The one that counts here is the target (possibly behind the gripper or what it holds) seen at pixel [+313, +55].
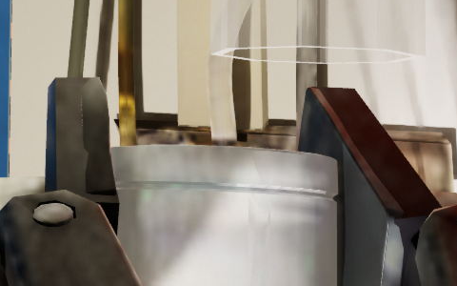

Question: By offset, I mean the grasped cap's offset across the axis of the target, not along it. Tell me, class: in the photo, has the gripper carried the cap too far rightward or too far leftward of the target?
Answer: It has carried it too far leftward.
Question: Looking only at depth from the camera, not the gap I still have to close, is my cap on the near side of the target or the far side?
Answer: It's on the far side.
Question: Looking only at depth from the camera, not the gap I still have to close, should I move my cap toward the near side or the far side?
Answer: Toward the near side.
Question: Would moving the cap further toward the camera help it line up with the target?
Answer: Yes
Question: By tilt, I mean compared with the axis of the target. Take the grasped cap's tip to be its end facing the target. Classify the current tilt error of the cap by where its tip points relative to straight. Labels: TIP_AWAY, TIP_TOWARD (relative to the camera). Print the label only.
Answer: TIP_AWAY
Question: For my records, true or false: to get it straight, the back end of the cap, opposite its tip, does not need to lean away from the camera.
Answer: False
